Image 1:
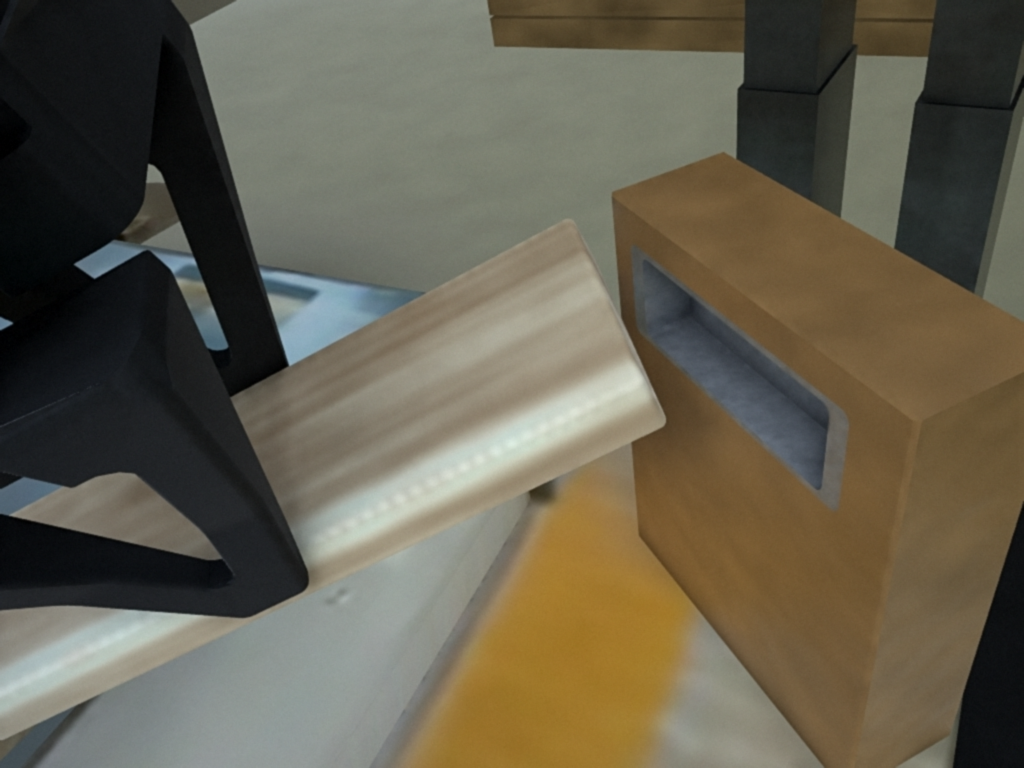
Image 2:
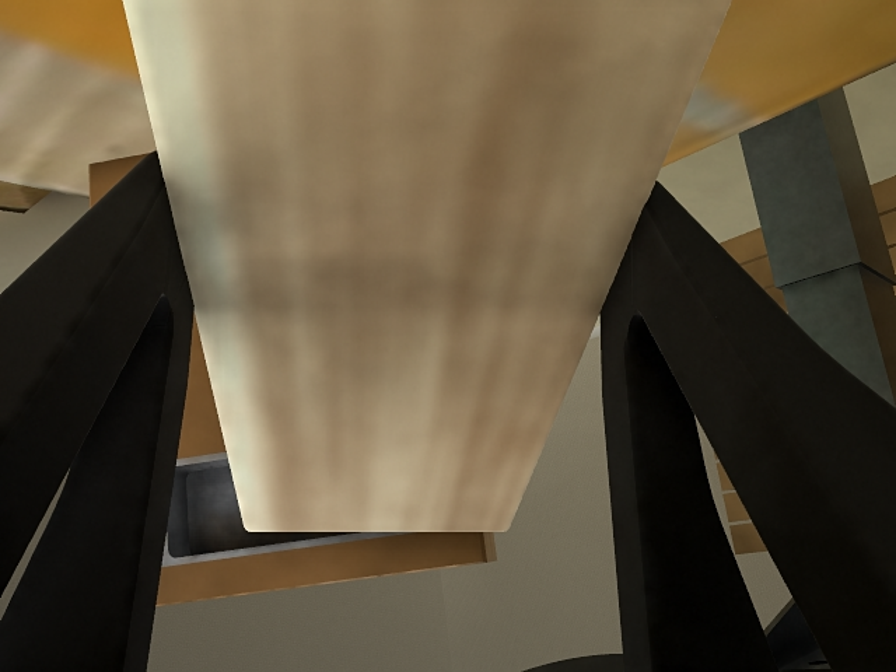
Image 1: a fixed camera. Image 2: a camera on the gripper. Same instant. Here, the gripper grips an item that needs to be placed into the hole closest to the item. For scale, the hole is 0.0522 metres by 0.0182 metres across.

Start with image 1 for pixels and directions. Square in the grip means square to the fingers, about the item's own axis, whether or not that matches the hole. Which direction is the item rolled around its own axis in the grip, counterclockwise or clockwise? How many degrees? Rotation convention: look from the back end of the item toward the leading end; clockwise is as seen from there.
counterclockwise, 1°
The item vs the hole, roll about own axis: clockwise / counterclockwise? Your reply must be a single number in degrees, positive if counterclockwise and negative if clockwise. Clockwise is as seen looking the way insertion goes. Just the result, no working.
-5
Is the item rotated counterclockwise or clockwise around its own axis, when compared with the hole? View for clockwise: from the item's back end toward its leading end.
clockwise
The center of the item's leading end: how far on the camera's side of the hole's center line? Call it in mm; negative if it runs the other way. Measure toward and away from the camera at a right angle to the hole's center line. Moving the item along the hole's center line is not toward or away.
-12.2
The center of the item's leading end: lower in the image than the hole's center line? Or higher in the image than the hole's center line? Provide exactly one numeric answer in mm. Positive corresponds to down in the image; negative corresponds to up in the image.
-15.9
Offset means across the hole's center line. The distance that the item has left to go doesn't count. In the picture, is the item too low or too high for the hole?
It's too high in the picture.
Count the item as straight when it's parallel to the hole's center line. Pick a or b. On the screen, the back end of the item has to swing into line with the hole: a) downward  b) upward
b
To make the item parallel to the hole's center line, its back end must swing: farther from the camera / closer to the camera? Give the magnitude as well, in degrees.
closer, 25°
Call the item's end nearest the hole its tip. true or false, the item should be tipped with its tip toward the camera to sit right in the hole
false
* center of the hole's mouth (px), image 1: [723, 364]
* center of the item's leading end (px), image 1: [616, 312]
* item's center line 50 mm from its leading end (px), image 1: [385, 429]
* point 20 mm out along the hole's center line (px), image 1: [623, 407]
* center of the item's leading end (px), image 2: [379, 498]
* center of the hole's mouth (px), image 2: [290, 495]
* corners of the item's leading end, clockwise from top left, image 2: [250, 463], [503, 465], [509, 534], [243, 534]
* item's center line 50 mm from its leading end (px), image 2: [393, 347]
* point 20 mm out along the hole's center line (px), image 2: [256, 488]
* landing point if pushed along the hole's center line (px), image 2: [389, 501]
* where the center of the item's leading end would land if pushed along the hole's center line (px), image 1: [661, 294]
